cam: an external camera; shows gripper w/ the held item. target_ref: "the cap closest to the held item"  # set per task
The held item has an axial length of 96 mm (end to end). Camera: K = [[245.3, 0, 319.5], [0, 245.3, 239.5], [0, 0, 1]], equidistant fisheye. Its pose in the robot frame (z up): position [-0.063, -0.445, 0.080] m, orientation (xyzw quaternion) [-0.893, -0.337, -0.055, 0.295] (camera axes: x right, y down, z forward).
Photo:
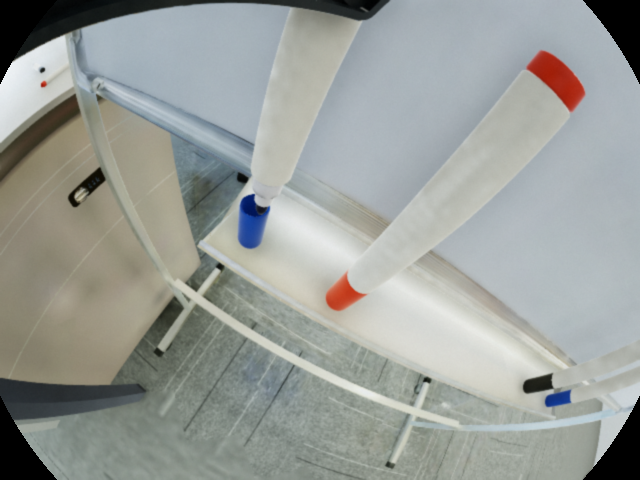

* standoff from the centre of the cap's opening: 2.0 mm
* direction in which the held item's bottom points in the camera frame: [-0.34, 0.45, 0.83]
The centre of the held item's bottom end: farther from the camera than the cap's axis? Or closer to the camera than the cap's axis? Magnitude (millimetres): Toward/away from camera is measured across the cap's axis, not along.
4.3 mm closer
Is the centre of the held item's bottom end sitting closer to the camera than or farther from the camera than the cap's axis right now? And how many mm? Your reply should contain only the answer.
4.3 mm closer
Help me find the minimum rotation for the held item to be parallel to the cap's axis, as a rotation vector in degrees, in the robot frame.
[0, -3, 0]
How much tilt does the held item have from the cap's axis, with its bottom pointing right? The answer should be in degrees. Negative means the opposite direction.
-2.3
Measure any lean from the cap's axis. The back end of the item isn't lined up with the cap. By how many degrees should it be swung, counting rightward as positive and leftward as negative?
-2.3°
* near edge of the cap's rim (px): (253, 216)
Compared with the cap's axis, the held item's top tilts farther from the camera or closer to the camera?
closer
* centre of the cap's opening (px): (254, 205)
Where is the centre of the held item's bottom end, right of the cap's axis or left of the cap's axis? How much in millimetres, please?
2.1 mm right
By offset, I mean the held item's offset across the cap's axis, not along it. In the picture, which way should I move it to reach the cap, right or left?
left
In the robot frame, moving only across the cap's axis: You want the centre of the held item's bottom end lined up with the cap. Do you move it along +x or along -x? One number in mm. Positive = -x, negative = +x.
4.3
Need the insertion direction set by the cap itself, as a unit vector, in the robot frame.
[0.00, 0.00, -1.00]
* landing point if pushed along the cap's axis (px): (259, 216)
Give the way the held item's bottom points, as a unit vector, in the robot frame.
[-0.06, 0.01, -1.00]
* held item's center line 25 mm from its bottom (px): (275, 157)
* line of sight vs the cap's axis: 37.5 degrees
